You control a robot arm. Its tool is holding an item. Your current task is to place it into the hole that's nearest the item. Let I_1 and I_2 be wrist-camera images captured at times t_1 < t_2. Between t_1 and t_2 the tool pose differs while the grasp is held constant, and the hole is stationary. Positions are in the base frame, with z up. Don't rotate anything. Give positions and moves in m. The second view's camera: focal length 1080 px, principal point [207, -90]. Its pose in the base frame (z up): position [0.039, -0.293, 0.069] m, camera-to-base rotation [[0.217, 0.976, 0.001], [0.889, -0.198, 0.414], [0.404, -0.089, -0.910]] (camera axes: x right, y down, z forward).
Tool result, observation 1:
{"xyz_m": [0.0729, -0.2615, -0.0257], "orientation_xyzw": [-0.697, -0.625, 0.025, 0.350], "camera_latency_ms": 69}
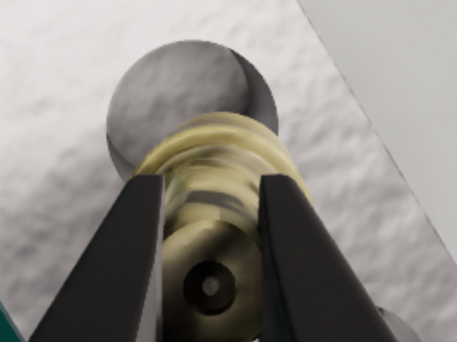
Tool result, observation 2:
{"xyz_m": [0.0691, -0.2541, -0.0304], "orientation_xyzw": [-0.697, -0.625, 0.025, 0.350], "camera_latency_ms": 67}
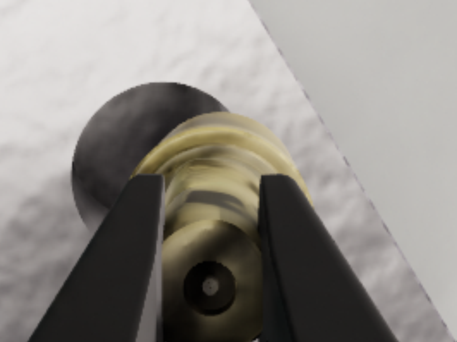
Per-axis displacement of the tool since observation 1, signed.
[-0.0038, 0.0074, -0.0047]
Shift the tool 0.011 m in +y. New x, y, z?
[0.0691, -0.2431, -0.0304]
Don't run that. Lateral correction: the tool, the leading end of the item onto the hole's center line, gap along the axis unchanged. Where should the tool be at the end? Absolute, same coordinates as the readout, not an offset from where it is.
[0.0663, -0.2608, -0.0324]
